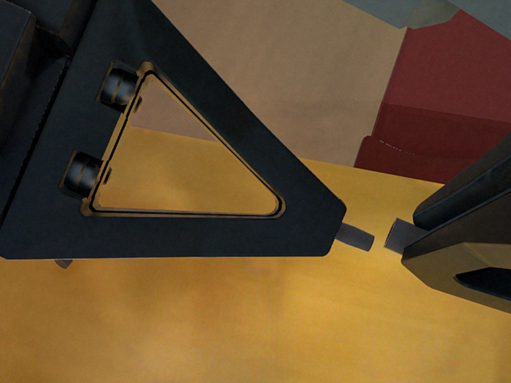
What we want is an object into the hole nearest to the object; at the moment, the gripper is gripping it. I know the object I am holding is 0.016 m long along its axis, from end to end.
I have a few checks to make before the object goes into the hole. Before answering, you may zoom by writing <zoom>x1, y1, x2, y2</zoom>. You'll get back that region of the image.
<zoom>320, 200, 420, 300</zoom>
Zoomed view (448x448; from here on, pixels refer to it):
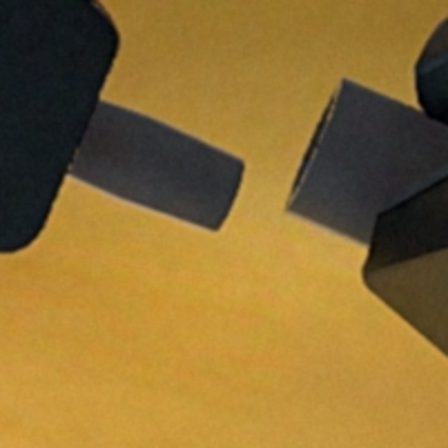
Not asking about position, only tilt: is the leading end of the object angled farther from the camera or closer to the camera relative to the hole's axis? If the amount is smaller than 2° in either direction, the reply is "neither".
farther
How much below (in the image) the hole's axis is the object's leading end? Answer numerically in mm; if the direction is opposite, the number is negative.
4.6
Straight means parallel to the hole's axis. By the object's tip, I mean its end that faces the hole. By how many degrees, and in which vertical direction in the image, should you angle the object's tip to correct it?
2° down
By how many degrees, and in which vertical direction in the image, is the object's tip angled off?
2° up
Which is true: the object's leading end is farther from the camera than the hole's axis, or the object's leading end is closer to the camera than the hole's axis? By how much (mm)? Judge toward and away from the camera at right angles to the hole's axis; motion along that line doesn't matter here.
Can't tell exactly from this view: probably between 4.0 mm closer and 7.0 mm farther. I'd look again from closer, or from another side.
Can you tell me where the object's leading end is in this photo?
[228, 196]
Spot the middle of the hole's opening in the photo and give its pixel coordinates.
[314, 146]
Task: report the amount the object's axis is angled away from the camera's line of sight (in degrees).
79
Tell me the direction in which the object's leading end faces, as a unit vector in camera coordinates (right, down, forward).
[0.93, 0.37, 0.04]
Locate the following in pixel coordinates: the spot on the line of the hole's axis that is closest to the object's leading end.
[261, 123]
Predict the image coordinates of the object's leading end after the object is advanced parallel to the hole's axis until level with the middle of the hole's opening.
[281, 219]
